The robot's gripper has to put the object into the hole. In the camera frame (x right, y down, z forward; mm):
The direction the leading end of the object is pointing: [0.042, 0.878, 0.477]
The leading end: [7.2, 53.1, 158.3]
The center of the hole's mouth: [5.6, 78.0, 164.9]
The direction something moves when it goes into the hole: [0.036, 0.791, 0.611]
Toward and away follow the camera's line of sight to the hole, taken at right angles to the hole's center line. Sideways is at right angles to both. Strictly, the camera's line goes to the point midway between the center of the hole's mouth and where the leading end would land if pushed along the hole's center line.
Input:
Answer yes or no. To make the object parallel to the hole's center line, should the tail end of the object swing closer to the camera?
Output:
yes
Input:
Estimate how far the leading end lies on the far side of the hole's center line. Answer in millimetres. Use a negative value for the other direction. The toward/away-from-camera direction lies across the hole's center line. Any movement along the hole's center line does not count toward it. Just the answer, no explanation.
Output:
10.0
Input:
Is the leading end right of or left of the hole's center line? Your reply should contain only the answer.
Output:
right
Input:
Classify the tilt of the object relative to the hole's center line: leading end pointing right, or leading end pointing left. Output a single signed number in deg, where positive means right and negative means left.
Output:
0
